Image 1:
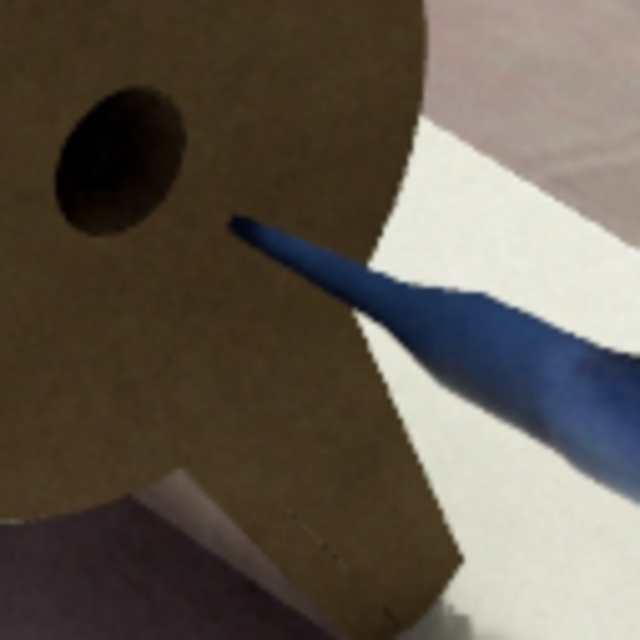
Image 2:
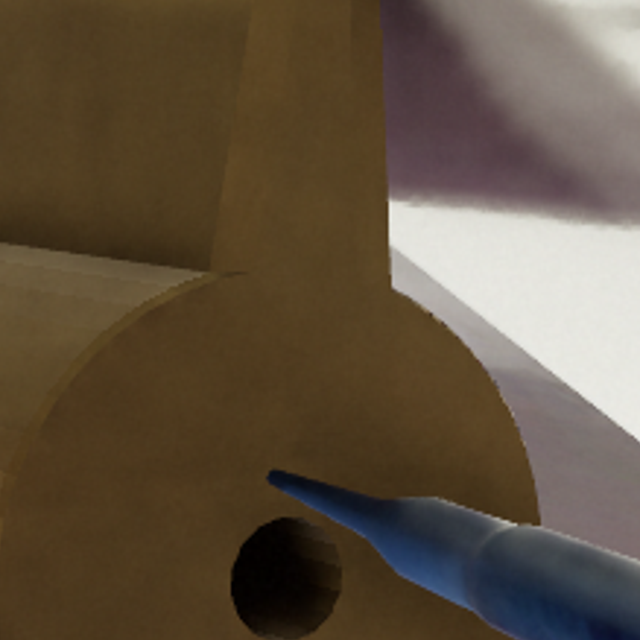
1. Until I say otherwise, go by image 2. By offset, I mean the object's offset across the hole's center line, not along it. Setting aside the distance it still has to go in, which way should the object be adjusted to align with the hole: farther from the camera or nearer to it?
Farther
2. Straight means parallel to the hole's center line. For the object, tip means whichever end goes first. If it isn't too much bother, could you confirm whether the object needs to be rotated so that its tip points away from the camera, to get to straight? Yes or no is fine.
No
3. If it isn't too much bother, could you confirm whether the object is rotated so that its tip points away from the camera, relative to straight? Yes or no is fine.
Yes
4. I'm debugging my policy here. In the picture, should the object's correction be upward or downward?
Downward
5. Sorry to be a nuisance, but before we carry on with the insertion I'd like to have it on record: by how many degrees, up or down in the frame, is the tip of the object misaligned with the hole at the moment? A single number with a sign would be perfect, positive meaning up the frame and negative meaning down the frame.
+5°
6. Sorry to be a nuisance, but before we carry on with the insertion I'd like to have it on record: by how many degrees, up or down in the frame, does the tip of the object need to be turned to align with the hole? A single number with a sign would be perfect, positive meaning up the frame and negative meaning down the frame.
-5°
